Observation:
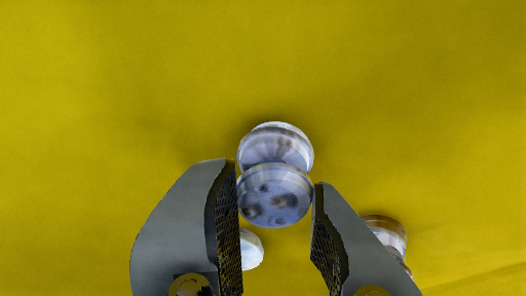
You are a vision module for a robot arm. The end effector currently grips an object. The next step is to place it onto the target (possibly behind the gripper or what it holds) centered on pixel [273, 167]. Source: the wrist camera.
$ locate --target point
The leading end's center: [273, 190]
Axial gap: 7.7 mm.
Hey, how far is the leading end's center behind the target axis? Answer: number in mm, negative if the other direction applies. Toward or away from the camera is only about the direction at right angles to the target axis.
2.6
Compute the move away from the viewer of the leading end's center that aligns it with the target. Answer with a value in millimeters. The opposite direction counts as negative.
-2.6
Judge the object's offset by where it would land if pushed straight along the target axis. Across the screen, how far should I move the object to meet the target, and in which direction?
1.1 mm to the left
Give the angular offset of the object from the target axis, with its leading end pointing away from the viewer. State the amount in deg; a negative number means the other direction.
2.5
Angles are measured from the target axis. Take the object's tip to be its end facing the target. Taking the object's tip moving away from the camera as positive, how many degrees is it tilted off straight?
2.5°
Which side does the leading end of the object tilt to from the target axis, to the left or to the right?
Left
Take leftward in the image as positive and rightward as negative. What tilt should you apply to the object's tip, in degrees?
-8.8°
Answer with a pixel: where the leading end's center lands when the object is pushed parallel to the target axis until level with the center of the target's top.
[275, 173]
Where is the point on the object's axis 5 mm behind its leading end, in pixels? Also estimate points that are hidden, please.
[273, 201]
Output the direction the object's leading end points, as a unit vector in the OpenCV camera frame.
[-0.03, -0.65, 0.76]
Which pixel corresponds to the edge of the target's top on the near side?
[276, 142]
